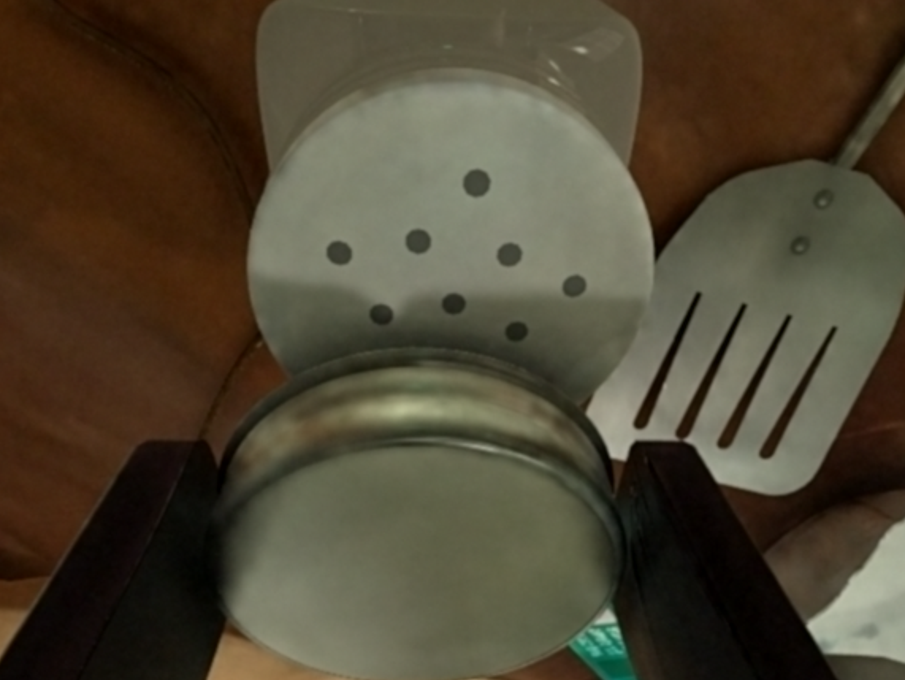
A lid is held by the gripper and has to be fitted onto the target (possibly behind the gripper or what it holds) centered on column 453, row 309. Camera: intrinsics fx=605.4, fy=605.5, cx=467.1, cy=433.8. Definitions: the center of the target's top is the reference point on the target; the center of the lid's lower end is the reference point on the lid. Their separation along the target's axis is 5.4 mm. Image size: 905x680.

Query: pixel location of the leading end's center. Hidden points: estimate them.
[420, 507]
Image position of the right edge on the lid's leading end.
[610, 504]
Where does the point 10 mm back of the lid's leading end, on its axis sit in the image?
[419, 580]
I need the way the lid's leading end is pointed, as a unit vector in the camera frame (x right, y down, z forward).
[-0.05, -0.66, 0.75]
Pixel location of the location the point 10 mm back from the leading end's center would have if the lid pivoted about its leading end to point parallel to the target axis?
[419, 581]
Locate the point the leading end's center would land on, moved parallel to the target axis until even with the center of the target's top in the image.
[421, 474]
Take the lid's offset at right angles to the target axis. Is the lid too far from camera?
Yes
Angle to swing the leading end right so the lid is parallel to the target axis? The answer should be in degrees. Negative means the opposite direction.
0.3
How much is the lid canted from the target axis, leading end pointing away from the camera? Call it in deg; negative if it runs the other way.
1.0
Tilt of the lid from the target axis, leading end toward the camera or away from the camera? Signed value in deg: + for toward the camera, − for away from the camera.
-1.0
